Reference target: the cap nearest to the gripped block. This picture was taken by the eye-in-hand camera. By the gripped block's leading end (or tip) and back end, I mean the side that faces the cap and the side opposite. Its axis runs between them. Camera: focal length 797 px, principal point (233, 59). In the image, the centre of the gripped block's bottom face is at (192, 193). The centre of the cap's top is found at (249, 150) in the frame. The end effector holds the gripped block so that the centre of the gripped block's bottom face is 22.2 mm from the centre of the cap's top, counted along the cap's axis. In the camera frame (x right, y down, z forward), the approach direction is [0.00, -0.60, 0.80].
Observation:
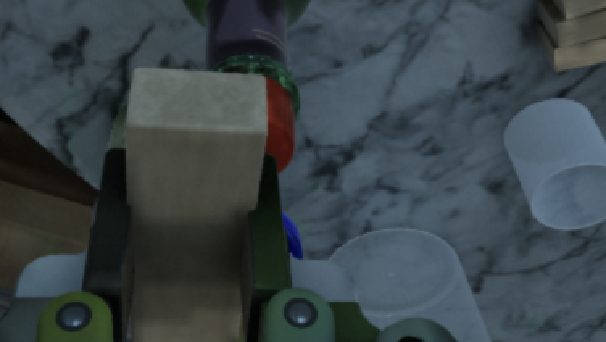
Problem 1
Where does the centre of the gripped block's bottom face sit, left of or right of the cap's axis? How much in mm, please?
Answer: Left, 13 mm
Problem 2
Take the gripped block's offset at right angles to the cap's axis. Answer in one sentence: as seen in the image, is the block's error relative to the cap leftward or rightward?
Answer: Its error is leftward.
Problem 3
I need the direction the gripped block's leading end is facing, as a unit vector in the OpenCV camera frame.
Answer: [-0.01, -0.67, 0.75]
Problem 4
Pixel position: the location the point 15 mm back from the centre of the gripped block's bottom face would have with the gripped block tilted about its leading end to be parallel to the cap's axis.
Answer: (189, 246)
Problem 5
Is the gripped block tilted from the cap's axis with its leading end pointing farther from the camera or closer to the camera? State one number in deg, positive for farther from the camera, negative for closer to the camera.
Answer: -5.1
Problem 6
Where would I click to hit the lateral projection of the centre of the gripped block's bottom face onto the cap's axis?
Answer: (250, 218)
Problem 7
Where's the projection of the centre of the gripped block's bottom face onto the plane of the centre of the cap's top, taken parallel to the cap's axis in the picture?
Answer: (196, 126)
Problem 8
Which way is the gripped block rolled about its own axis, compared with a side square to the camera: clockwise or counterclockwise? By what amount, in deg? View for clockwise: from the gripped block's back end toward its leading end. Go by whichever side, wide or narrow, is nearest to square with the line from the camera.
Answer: Clockwise, 0.7°
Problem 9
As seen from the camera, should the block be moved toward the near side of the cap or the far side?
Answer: far
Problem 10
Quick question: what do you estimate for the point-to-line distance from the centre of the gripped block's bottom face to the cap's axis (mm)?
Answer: 15 mm
